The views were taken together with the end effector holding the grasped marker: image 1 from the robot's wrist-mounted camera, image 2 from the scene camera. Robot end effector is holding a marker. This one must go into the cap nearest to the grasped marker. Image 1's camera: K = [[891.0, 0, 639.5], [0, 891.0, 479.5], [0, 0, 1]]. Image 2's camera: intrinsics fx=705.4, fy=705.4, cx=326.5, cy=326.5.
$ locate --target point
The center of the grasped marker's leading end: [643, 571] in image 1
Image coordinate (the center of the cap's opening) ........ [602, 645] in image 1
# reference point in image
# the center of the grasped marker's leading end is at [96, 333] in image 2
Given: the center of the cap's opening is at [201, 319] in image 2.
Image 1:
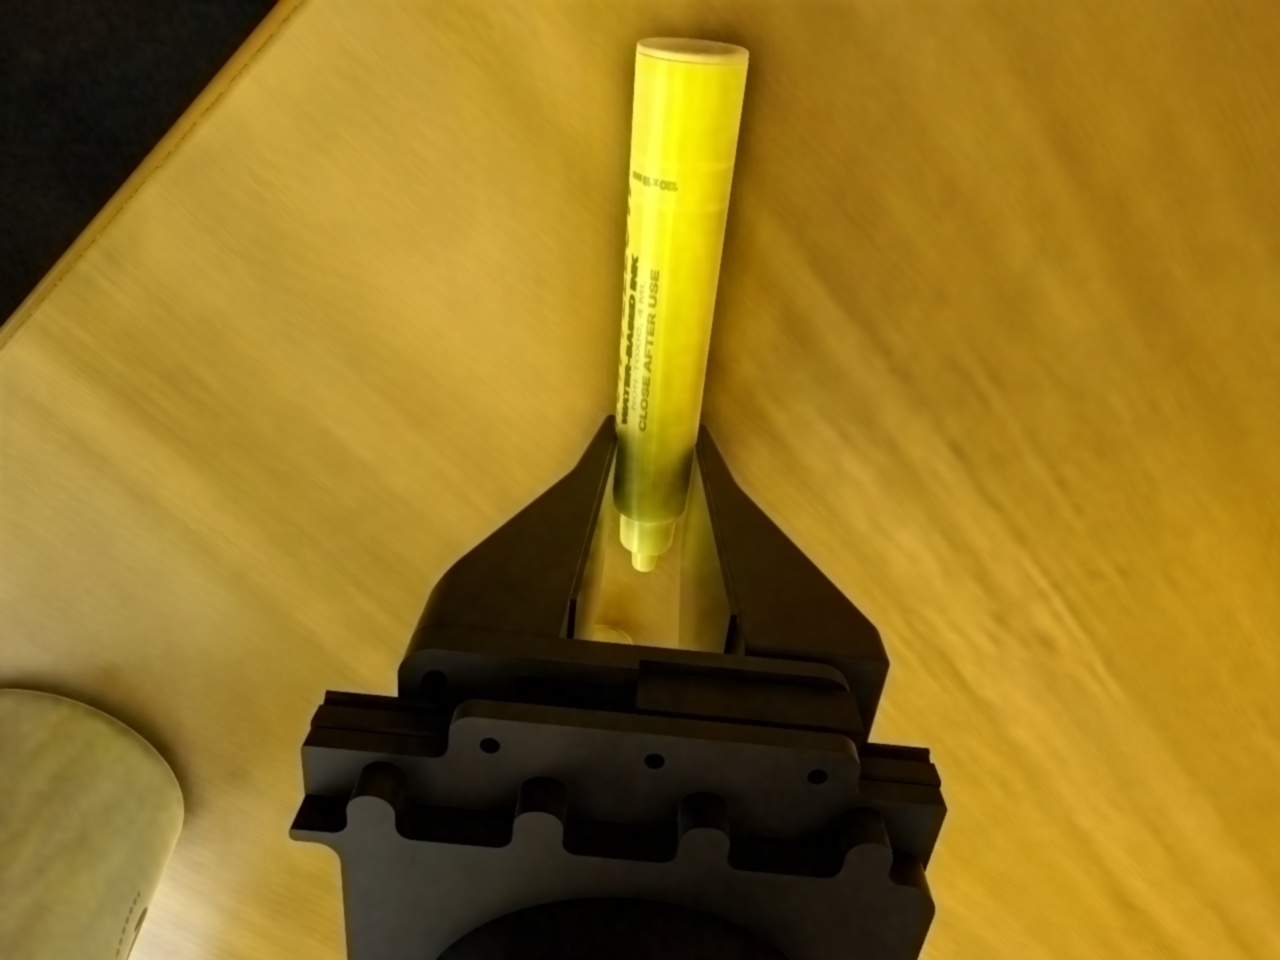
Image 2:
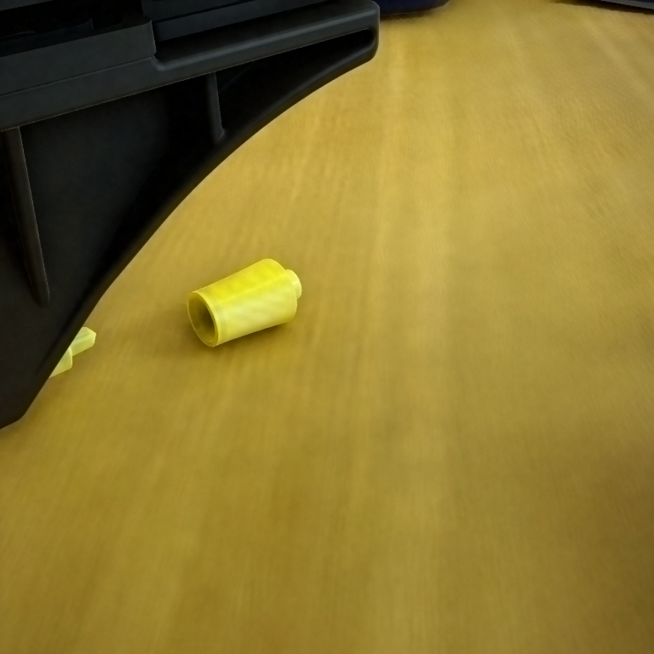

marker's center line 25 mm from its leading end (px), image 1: [651, 479]
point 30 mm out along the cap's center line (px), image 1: [610, 547]
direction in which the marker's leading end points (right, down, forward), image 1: [-0.07, 0.84, 0.54]
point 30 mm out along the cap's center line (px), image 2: [95, 362]
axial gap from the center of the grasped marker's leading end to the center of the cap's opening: 25.7 mm
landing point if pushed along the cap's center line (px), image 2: [186, 299]
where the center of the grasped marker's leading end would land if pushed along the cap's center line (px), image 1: [633, 654]

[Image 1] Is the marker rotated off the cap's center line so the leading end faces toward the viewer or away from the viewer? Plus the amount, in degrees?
1° away

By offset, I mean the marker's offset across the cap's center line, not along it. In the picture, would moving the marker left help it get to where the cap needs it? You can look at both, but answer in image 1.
Yes

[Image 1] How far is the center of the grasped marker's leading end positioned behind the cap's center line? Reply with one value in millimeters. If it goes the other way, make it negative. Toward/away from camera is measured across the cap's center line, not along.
-2.0

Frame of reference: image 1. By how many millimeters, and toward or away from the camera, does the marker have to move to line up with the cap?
2.0 mm away from the camera.

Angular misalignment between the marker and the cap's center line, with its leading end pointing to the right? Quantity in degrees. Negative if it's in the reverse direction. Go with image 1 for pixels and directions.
+1
